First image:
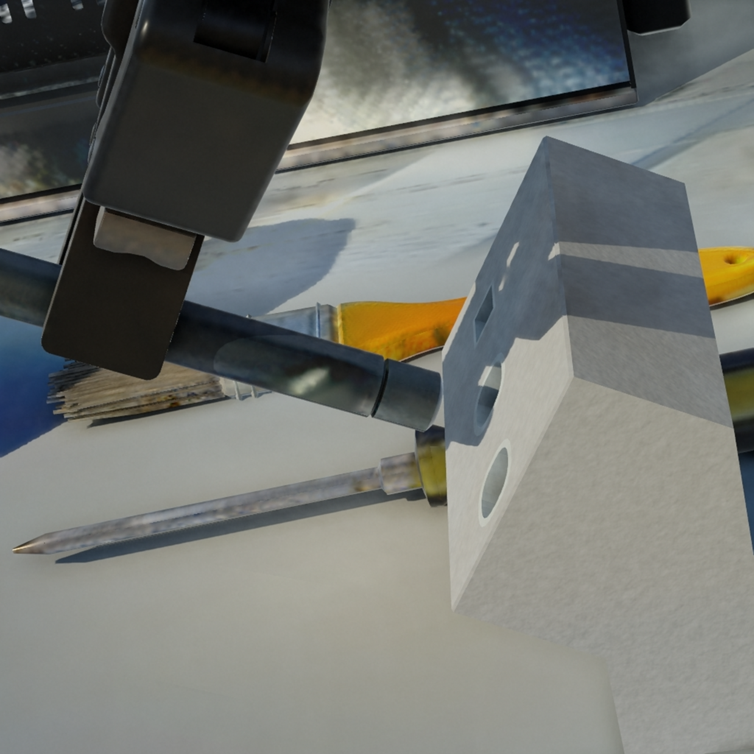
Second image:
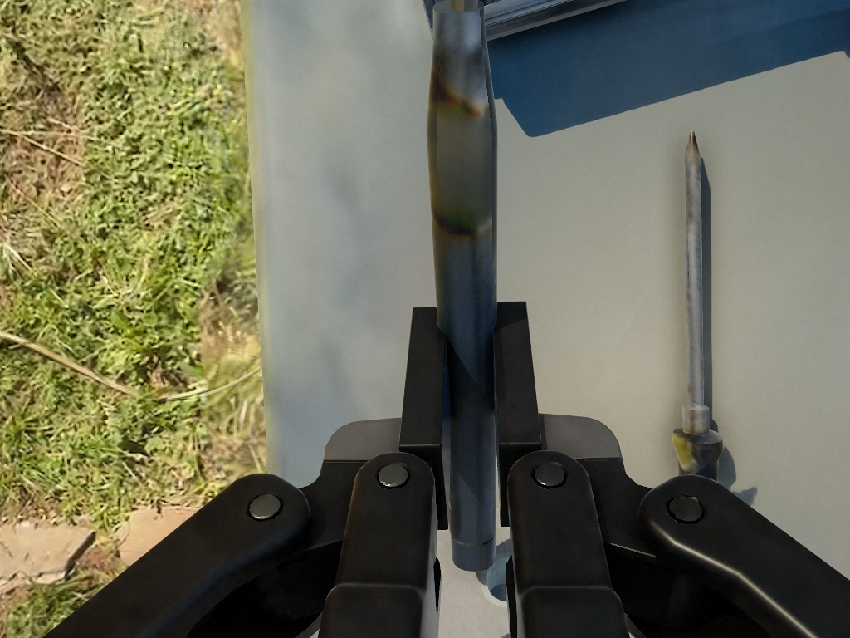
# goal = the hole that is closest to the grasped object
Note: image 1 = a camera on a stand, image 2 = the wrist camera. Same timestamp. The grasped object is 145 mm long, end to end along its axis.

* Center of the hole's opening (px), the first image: [489, 394]
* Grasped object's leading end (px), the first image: [436, 403]
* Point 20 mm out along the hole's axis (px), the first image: [391, 362]
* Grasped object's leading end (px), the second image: [473, 555]
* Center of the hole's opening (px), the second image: [511, 579]
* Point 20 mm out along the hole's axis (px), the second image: [512, 534]
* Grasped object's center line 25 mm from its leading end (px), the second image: [471, 489]
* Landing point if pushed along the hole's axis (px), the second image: [474, 579]
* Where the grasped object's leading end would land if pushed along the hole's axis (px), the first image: [491, 421]
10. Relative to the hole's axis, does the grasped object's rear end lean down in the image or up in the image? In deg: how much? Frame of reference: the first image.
2° down
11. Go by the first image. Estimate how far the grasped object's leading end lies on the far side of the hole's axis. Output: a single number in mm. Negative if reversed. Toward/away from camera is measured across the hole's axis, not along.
-8.3
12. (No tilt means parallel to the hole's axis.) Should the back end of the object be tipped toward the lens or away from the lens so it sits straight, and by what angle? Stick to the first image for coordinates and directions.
Toward the lens, 2°
